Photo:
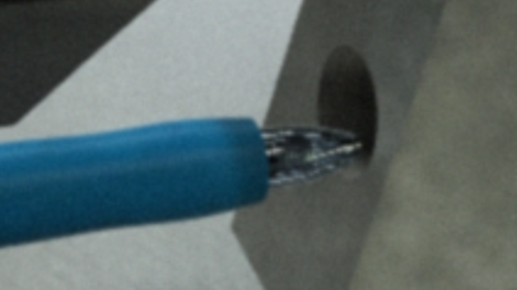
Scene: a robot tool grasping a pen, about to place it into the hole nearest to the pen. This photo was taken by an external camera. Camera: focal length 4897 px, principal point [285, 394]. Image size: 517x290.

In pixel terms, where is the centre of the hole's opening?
[347, 112]
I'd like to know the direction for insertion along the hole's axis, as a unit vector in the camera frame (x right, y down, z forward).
[0.90, -0.08, 0.43]
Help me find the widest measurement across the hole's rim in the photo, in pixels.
133 px
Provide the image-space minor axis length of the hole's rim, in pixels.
59 px
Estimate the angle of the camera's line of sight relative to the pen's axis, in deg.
68°
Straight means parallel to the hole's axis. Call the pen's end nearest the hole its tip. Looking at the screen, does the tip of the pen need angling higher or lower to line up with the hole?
Lower
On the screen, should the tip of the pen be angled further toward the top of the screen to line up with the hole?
No
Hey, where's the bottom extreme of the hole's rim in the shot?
[351, 178]
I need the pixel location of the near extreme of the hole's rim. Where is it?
[377, 110]
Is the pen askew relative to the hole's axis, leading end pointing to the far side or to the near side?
Near side
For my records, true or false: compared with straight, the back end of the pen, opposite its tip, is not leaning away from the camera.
False
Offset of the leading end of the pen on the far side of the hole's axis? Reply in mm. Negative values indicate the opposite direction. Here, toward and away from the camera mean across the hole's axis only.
-4.7
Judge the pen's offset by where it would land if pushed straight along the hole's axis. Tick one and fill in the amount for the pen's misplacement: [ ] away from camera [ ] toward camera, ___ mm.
Toward camera, 4.7 mm
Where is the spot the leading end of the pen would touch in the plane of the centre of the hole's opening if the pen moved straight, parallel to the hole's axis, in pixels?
[368, 145]
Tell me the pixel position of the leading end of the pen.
[355, 146]
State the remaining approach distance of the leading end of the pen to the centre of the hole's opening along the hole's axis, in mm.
1.5 mm
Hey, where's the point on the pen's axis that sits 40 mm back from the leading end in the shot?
[15, 193]
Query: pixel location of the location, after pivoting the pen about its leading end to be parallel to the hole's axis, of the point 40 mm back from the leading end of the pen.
[24, 166]
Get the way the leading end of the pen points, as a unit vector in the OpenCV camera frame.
[0.93, -0.14, 0.35]
